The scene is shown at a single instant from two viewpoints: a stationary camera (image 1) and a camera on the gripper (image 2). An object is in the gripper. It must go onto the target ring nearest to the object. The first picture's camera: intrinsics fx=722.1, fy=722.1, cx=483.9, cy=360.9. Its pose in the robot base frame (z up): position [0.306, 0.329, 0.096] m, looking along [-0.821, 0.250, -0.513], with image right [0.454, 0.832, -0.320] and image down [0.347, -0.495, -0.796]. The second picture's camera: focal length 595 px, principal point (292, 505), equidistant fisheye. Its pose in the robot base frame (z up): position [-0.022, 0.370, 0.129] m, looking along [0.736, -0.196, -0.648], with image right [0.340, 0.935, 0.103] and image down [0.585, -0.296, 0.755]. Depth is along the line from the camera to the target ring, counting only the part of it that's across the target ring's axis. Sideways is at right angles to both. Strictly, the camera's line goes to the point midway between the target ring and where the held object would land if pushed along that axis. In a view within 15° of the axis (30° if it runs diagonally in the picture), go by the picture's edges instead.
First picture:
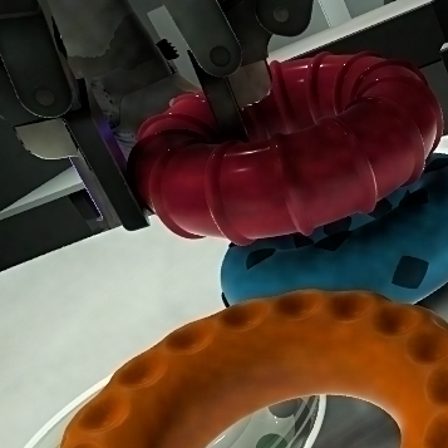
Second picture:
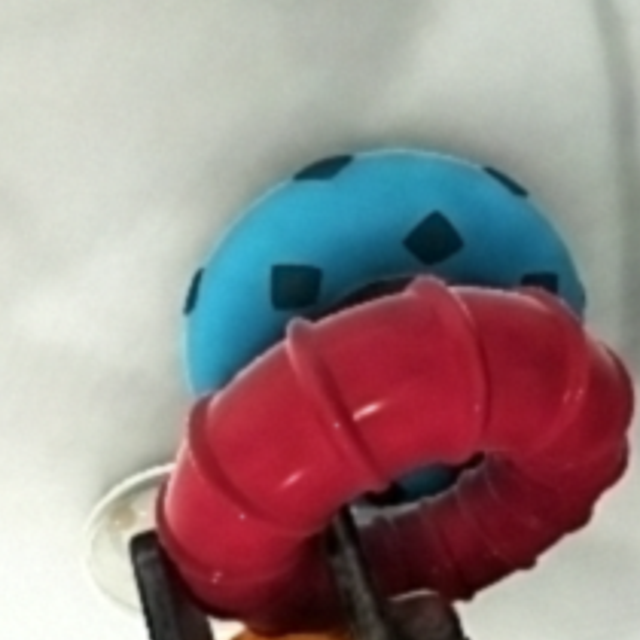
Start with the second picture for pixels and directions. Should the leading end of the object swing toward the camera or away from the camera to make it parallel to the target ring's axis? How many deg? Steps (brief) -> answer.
If it were straight, the object would be seen about 45° from end-on
It's seen about 56° from end-on
Its back end leans 56 - 45 = 11° away from the camera, so its leading end points toward the camera
Answer: Away, 11°
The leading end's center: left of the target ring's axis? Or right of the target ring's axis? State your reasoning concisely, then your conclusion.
Leading end at (384, 441), target ring at (408, 390)
Gap along the axis ≈ 11.2 mm
Pushed straight on, it lands at (374, 406)
Its miss has a component of 37.4 px left
Scale that way ≈ 4.51 px/mm
Offset = 37.4 / 4.51 = 8.3 mm
Answer: Left
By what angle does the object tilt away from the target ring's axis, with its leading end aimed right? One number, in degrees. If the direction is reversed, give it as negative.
-5
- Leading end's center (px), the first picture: (303, 179)
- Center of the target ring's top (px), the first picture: (339, 199)
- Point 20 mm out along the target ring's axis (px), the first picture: (312, 142)
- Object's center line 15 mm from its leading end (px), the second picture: (409, 500)
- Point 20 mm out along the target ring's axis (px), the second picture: (432, 454)
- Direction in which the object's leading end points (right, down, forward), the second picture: [-0.24, -0.82, 0.51]
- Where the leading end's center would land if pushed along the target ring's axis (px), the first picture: (318, 210)
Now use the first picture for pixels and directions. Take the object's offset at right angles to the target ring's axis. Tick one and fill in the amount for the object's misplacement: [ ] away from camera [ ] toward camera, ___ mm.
Toward camera, 2.8 mm
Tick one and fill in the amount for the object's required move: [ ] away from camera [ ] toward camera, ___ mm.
Away from camera, 2.8 mm
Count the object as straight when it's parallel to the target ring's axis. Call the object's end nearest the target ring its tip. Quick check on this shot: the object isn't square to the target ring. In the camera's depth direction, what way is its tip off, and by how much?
Away from the camera, 10°
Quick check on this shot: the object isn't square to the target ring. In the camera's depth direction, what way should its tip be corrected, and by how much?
Toward the camera, 10°
